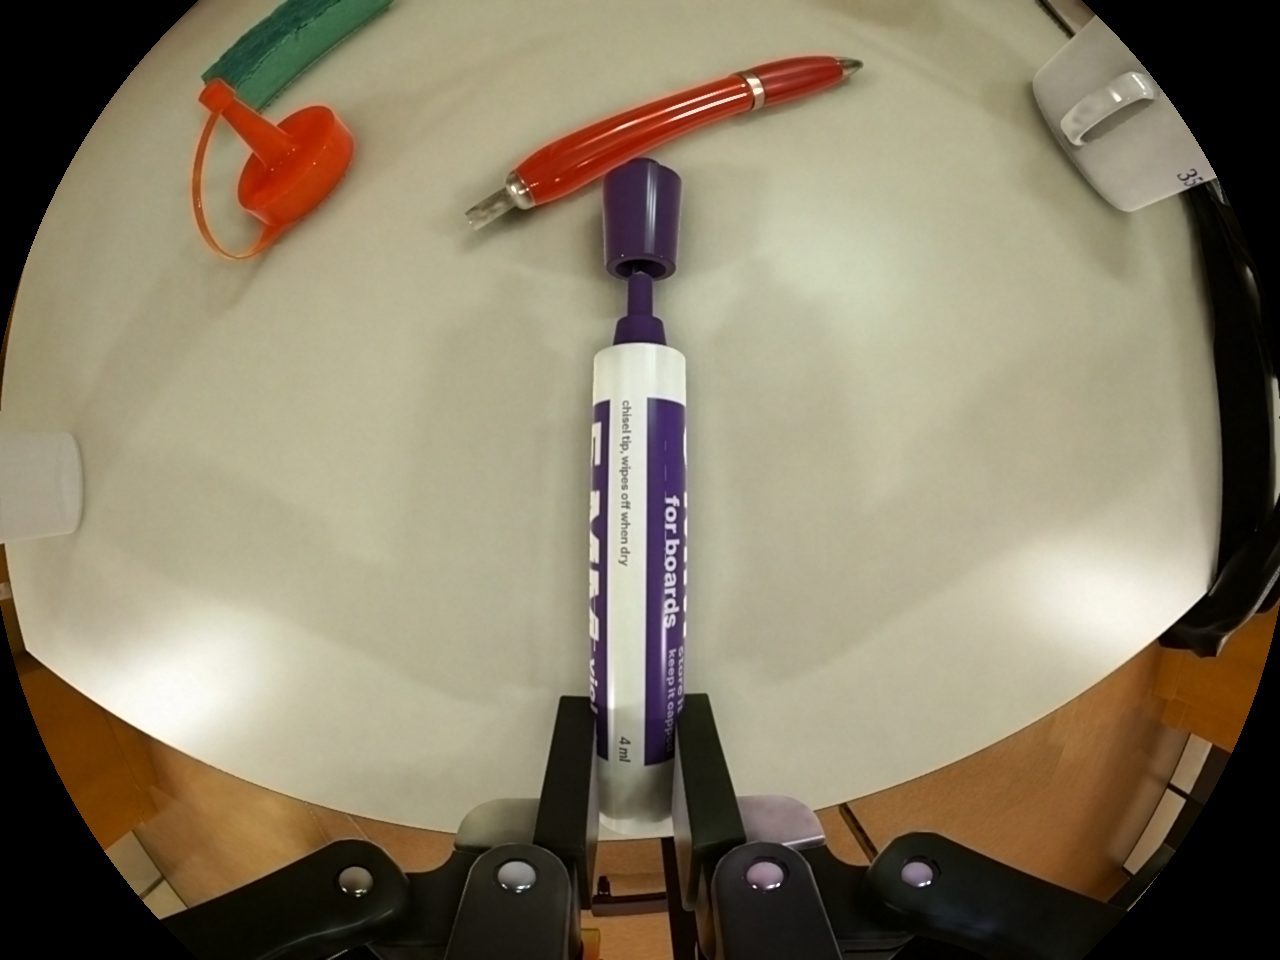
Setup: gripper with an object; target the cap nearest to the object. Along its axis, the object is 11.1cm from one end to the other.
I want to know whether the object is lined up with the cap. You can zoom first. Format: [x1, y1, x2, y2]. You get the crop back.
[530, 160, 780, 410]
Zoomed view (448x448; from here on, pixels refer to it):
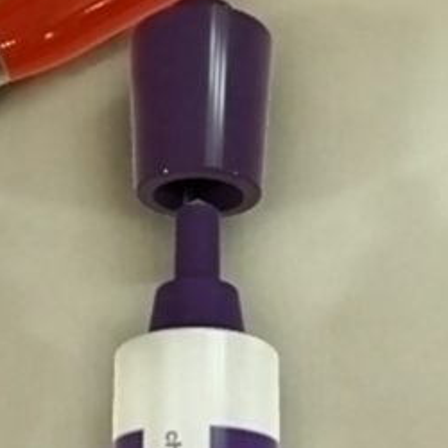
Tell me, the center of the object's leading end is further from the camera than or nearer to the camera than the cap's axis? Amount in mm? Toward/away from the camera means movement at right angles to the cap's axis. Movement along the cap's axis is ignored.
8 mm nearer
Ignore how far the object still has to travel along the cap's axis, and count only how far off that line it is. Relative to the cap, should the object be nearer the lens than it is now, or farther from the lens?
Farther
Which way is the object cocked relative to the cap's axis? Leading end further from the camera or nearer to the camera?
Further
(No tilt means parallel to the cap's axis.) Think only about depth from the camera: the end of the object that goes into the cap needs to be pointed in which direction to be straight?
Toward the camera
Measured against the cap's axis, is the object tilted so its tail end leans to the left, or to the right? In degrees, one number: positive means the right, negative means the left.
1
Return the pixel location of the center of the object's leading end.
(197, 199)
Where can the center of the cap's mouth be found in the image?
(198, 196)
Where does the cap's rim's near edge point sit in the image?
(198, 177)
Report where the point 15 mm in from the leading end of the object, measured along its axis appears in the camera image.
(196, 320)
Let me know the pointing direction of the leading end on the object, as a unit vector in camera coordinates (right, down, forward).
[0.01, -1.00, 0.07]
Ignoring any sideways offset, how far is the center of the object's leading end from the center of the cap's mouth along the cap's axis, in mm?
4 mm
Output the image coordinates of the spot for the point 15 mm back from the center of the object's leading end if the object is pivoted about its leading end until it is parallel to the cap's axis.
(195, 325)
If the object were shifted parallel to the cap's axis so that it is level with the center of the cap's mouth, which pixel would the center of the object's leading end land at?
(198, 169)
